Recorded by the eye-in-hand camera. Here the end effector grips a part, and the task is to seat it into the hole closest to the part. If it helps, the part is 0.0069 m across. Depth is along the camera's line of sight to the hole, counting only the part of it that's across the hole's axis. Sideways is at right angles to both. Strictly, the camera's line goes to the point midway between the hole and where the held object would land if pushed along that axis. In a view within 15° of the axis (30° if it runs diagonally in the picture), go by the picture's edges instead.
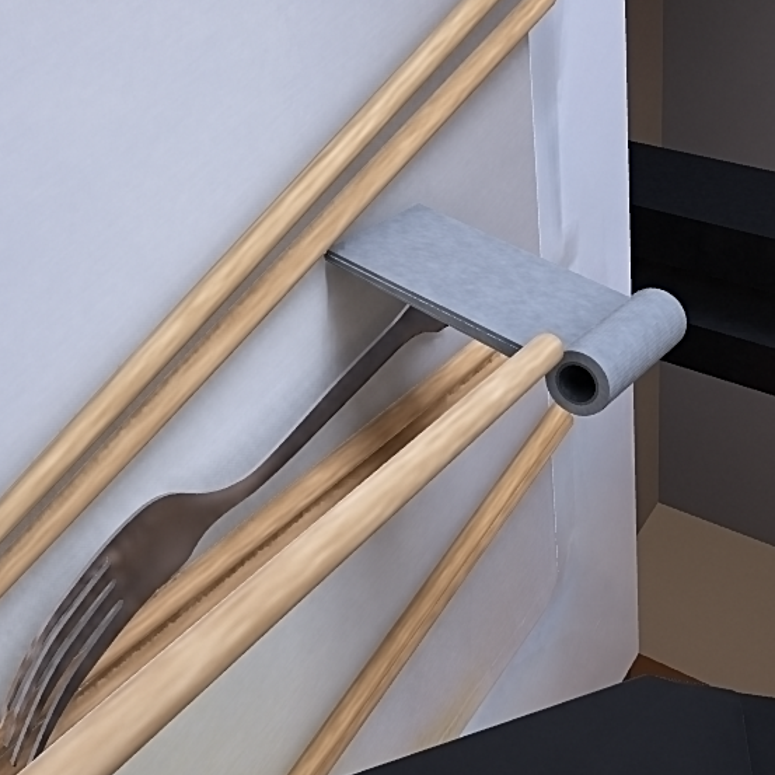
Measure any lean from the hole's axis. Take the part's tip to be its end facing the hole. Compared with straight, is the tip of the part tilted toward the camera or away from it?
The tip is tilted 9° away from the camera.
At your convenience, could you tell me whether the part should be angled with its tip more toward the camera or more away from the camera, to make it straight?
Toward
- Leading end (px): (549,347)
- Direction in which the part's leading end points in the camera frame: [0.49, -0.31, 0.81]
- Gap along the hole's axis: 1.2 mm
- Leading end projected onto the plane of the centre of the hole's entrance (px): (552,345)
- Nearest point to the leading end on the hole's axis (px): (574,385)
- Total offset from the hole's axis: 9.4 mm
